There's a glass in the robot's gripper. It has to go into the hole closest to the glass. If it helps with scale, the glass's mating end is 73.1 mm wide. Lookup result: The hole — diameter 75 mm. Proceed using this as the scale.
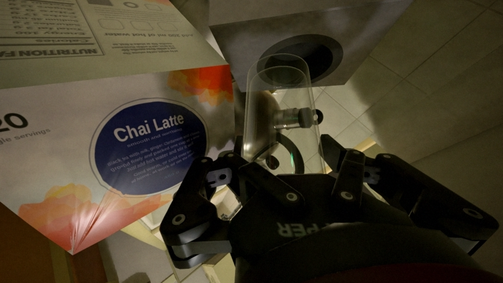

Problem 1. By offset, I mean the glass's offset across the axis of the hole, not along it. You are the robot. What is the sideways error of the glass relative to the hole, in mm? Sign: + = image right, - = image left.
-23 mm
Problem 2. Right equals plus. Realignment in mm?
23 mm
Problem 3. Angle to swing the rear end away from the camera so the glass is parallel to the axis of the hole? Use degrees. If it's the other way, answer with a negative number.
1
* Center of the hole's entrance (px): (296, 67)
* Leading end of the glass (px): (276, 72)
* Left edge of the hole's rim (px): (264, 71)
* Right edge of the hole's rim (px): (332, 62)
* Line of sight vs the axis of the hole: 57°
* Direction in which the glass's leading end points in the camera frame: [-0.02, -0.98, 0.17]
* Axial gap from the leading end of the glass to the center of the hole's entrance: 6 mm
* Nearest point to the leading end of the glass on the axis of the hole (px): (297, 72)
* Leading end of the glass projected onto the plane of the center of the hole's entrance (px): (276, 67)
